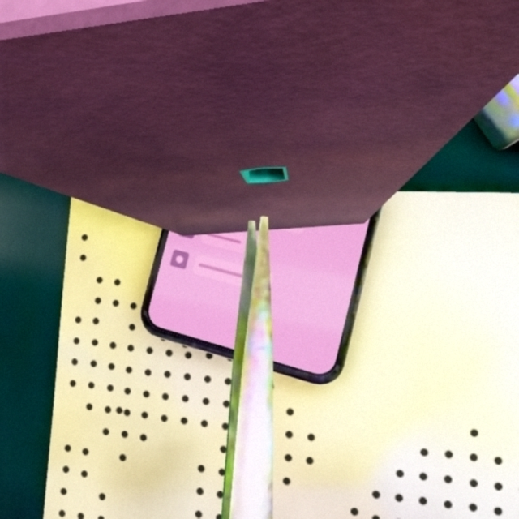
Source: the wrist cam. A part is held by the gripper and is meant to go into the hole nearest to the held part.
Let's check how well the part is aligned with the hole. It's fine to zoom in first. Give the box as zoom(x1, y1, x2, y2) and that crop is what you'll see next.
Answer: zoom(110, 70, 400, 360)
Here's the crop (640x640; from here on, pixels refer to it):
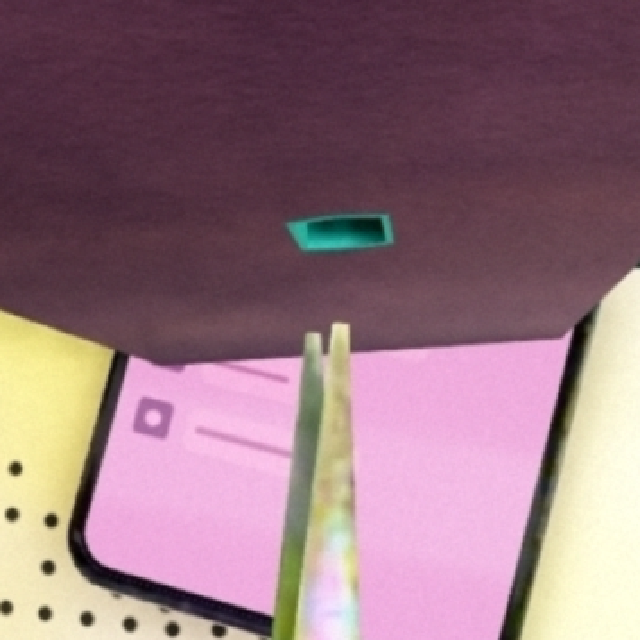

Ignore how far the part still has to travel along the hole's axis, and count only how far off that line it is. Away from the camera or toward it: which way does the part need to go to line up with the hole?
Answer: toward

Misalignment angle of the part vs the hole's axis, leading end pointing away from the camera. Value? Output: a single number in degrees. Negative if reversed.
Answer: 1

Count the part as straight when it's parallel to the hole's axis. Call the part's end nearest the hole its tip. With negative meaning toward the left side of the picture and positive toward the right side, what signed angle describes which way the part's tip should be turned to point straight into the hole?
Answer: -5°

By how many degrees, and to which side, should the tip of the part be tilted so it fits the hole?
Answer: 5° to the left

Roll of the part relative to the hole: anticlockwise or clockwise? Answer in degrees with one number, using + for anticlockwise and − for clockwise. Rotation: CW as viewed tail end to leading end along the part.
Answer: -35

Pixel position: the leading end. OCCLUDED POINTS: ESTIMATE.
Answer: (326, 327)

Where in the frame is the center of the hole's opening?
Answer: (342, 233)

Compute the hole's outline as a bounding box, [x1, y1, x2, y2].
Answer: [294, 217, 386, 248]

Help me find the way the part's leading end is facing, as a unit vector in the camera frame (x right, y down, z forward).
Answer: [0.04, -1.00, 0.07]

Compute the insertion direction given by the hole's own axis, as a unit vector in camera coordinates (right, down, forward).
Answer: [-0.05, -1.00, 0.06]

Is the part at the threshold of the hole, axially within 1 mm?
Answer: No

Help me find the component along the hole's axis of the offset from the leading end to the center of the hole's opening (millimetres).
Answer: 5.6 mm

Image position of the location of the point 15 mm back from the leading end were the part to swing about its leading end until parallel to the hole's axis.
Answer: (335, 494)

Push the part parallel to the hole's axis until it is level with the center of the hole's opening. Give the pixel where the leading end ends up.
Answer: (323, 266)

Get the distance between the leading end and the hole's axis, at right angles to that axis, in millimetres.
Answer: 10.2 mm
